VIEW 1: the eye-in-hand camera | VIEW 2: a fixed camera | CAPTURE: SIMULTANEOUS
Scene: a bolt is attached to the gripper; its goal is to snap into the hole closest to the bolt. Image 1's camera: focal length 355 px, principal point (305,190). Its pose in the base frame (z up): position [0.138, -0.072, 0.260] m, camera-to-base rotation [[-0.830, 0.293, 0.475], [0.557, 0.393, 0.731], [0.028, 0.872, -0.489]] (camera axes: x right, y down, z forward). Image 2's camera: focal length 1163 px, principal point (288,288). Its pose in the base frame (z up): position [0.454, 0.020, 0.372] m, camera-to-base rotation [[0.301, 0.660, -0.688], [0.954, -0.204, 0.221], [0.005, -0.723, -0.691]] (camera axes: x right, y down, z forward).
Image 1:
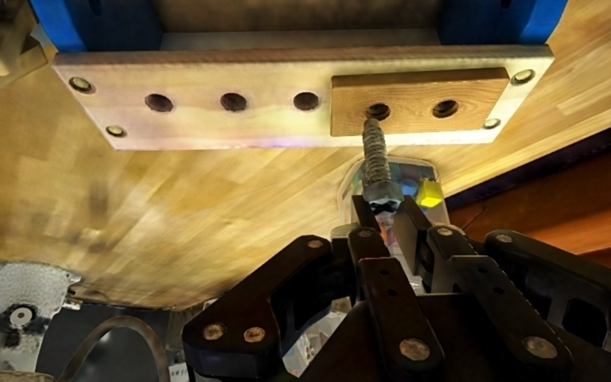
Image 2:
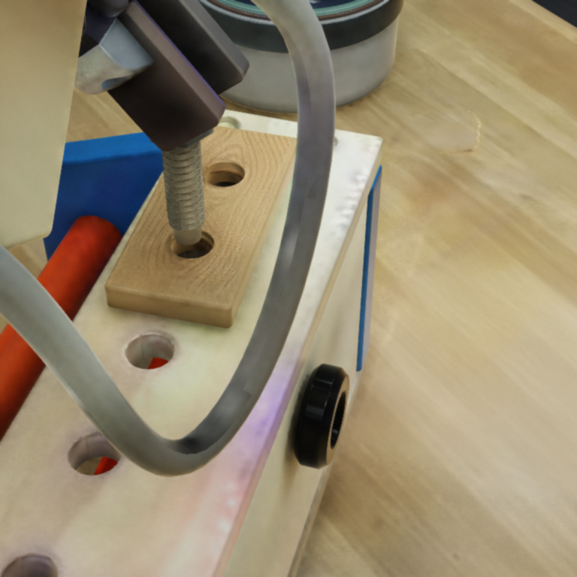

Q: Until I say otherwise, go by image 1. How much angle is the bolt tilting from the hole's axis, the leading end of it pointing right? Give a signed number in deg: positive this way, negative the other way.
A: 0.8
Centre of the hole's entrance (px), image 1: (377,113)
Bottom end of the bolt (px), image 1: (371,122)
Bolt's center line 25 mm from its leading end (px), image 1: (376,161)
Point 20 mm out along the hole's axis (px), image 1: (382,142)
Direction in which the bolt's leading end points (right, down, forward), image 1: [-0.01, -0.87, 0.49]
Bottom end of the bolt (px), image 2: (188,237)
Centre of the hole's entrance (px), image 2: (191,243)
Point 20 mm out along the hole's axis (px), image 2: (188,193)
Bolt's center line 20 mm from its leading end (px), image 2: (184,187)
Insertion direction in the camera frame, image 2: [-0.01, 0.72, 0.69]
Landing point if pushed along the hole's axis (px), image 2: (189,252)
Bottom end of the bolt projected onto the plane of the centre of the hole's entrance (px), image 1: (369,114)
